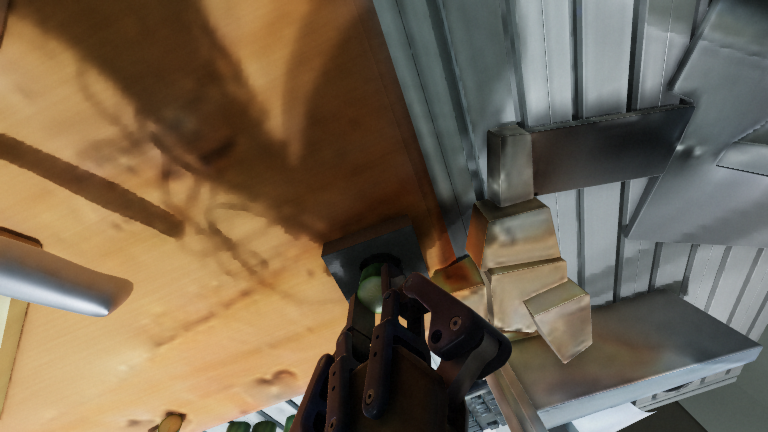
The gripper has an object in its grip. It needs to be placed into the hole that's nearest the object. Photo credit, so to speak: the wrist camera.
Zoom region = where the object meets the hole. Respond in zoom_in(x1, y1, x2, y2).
zoom_in(330, 220, 430, 320)
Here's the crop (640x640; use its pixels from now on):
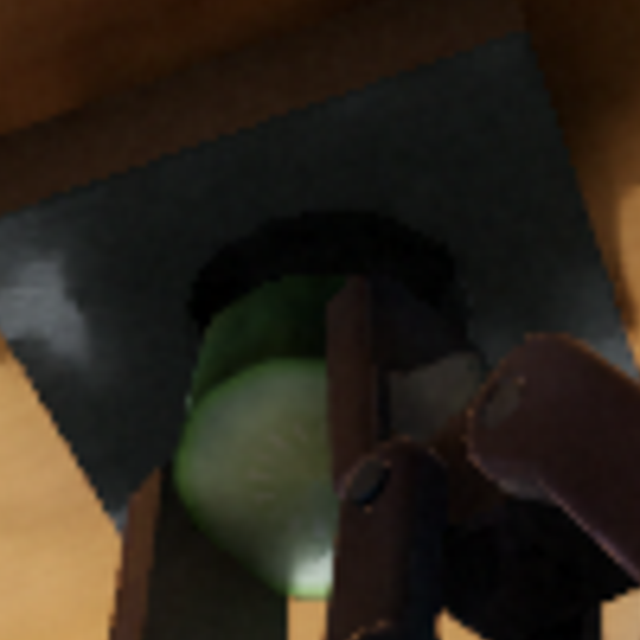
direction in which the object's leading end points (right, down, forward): [0.05, -0.30, 0.95]
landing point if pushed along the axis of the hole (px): (319, 358)
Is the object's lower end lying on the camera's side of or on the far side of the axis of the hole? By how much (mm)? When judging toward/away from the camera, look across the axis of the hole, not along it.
far side, 5 mm
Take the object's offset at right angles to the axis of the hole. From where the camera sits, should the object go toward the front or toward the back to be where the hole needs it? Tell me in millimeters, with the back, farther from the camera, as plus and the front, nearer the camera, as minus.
-5 mm
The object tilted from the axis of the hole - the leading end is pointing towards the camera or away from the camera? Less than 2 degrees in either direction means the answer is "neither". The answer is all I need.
away
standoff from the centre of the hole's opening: 7 mm
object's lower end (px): (324, 390)
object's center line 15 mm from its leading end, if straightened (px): (336, 471)
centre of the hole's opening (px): (326, 327)
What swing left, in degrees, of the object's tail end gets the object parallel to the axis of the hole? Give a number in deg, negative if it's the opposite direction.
-8.1
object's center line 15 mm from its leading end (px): (317, 456)
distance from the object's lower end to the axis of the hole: 5 mm
